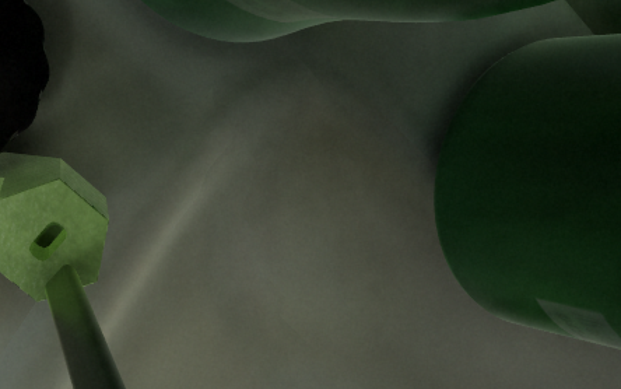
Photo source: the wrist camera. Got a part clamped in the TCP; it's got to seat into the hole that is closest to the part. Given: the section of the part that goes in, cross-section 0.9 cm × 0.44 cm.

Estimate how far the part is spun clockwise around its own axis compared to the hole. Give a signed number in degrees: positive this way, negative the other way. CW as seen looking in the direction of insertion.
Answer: 2

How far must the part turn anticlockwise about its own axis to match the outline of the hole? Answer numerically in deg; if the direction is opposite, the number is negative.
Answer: 2

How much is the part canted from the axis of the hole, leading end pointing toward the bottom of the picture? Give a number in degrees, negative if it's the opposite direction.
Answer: 1

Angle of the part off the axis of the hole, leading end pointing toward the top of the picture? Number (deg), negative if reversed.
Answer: -1

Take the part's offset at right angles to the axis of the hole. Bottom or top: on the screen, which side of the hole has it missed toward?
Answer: bottom
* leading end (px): [60, 279]
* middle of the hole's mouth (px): [48, 241]
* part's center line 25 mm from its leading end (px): [69, 305]
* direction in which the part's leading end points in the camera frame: [-0.16, -0.30, 0.94]

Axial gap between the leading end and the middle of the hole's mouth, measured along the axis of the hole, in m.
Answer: Hard to tell from nearly end-on: about 0.0000 to 0.0200 m. A side view would help.
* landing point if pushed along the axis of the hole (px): [60, 276]
